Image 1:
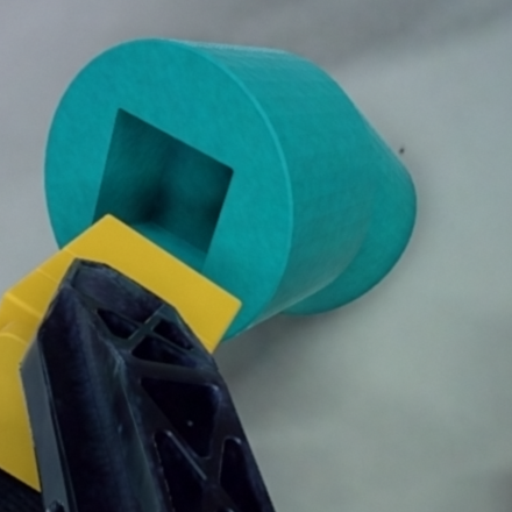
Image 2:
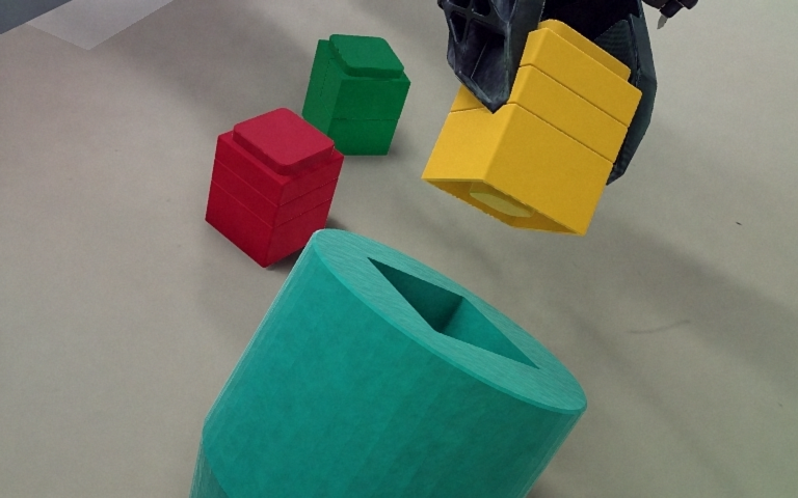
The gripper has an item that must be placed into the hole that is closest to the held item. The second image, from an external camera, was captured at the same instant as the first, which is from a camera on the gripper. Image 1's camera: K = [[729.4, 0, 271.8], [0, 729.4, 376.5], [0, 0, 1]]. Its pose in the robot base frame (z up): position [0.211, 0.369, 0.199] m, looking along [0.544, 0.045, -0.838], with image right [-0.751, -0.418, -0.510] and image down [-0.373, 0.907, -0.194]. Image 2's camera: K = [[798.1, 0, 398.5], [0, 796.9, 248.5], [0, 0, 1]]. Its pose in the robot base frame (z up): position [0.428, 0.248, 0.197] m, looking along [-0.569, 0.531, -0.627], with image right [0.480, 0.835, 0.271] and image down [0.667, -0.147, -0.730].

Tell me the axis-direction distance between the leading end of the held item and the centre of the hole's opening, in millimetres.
24.3 mm
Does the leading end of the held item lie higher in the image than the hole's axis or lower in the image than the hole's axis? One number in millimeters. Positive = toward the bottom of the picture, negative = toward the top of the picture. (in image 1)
+22.0
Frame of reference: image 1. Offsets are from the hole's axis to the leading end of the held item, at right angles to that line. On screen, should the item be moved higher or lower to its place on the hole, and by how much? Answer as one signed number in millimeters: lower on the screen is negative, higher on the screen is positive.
+22.0 mm
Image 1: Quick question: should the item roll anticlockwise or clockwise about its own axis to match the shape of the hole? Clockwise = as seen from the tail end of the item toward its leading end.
Anticlockwise
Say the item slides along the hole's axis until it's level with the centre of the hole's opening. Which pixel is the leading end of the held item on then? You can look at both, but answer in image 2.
x=448, y=287
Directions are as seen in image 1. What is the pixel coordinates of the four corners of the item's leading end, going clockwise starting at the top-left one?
x=107, y=212, x=243, y=302, x=174, y=406, x=51, y=327
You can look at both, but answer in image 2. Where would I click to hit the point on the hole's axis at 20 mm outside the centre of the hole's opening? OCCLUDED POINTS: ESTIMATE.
x=499, y=237
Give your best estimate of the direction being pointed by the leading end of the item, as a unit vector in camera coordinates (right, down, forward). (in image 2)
[-0.39, 0.91, -0.09]
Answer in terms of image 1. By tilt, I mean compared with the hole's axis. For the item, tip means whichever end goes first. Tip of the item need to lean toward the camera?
Yes
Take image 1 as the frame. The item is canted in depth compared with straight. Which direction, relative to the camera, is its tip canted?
Away from the camera
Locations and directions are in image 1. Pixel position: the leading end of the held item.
x=143, y=315
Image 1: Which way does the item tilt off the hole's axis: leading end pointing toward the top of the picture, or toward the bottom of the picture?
Up
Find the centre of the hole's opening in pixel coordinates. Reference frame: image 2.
x=451, y=312
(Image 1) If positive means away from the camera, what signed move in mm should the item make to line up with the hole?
+6.3 mm
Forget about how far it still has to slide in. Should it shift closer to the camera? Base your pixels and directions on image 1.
No
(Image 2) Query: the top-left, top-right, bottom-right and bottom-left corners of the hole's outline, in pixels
x=365, y=255, x=464, y=297, x=541, y=370, x=435, y=331
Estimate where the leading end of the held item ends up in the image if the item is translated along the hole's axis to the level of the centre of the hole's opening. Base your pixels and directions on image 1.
x=206, y=289
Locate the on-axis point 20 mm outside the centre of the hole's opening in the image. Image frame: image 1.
x=99, y=217
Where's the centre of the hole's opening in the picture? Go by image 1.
x=156, y=205
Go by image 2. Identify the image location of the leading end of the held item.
x=499, y=206
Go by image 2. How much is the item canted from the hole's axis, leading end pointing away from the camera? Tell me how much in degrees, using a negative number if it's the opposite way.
-15
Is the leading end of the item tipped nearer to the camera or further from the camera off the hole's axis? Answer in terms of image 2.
Nearer
